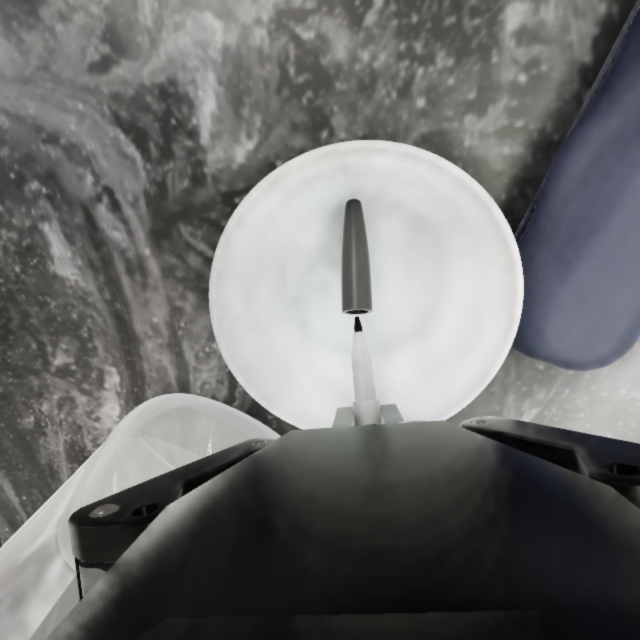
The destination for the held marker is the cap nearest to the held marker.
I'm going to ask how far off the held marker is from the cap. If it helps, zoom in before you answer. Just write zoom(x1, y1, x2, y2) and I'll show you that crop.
zoom(300, 290, 400, 390)
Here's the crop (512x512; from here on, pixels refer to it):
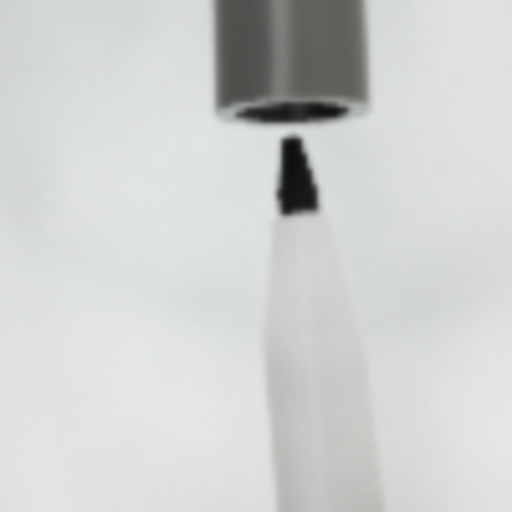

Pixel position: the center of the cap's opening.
(293, 112)

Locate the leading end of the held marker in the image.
(291, 133)

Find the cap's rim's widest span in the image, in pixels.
115 px

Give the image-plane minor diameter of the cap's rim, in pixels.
20 px

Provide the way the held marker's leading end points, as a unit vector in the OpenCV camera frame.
[-0.09, -0.98, 0.18]

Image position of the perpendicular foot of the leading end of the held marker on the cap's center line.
(293, 132)

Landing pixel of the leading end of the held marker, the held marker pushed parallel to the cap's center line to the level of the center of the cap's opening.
(290, 112)

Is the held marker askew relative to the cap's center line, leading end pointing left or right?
left
